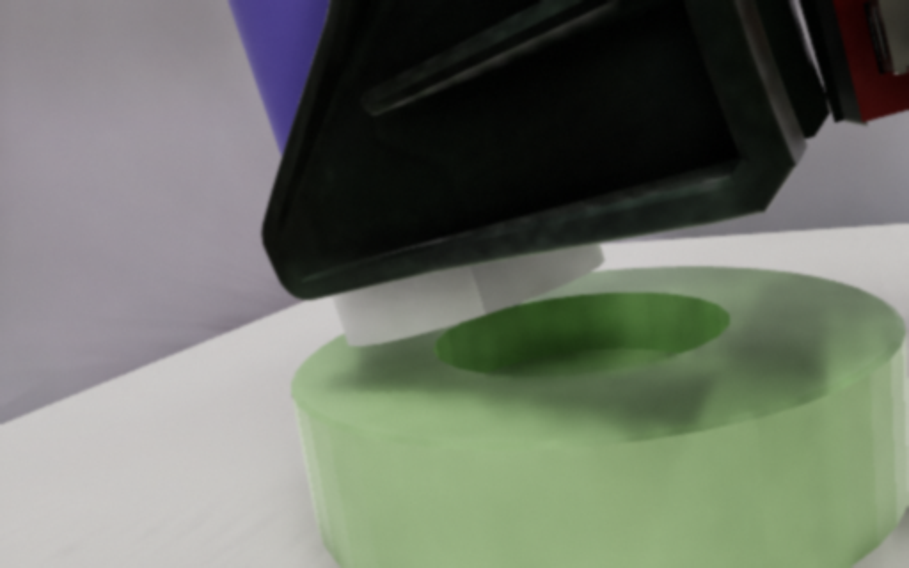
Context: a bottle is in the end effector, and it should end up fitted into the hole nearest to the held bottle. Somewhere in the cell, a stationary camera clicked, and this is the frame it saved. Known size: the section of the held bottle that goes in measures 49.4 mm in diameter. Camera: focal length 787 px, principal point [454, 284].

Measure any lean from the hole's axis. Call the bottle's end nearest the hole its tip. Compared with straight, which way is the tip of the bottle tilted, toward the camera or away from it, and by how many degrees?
Toward the camera, 5°
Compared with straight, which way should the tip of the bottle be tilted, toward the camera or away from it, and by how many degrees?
Away from the camera, 5°
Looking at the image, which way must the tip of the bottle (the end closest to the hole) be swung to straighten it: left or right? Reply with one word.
left
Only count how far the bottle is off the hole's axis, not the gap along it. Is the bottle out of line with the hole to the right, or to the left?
left
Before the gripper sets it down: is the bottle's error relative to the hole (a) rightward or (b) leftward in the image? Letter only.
b
